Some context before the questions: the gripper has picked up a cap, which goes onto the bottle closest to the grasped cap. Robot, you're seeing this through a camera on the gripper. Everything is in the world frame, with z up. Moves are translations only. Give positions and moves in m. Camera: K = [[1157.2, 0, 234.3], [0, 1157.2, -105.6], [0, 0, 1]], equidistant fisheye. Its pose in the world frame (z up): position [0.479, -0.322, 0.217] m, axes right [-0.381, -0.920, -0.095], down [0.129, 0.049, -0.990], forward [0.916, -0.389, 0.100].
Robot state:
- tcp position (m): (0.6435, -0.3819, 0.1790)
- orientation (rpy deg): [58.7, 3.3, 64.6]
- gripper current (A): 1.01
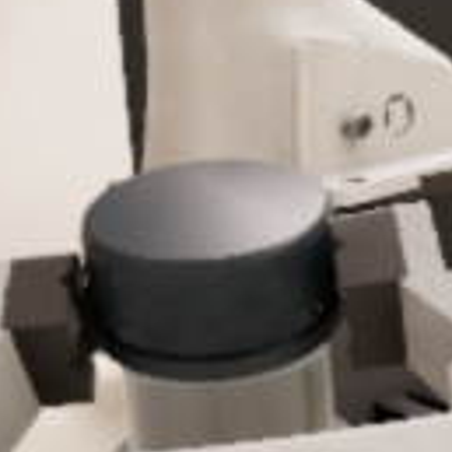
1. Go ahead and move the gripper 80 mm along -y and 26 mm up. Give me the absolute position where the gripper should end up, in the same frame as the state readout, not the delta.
(0.6435, -0.4619, 0.2050)
